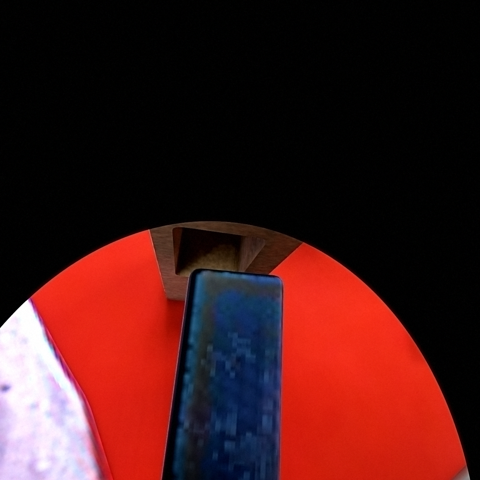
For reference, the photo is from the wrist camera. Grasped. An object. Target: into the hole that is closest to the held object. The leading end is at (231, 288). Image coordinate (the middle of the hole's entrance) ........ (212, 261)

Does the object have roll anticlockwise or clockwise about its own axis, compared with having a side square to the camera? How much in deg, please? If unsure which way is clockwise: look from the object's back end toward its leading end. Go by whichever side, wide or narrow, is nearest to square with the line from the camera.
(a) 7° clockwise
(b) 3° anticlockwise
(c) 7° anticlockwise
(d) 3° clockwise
d

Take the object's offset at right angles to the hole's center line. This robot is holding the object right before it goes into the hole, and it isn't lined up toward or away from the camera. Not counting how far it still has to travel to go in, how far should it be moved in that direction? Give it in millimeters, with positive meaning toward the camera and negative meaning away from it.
-5.7 mm

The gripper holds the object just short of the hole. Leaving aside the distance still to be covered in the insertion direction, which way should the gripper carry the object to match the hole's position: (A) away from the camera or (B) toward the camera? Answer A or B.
A

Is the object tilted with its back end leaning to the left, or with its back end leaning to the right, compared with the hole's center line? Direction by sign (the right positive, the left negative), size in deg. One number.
0

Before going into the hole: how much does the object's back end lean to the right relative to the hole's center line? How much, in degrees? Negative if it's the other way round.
0

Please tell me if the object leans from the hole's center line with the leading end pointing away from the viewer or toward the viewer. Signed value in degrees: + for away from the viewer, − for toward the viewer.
-1

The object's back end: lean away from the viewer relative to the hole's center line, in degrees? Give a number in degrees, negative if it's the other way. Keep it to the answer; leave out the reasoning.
1

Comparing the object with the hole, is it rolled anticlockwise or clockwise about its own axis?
Anticlockwise
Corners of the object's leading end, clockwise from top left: (192, 265), (283, 273), (255, 302), (199, 298)
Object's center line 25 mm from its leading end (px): (226, 346)
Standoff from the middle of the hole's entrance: 14.1 mm
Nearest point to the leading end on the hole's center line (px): (208, 289)
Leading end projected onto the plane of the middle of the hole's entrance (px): (234, 259)
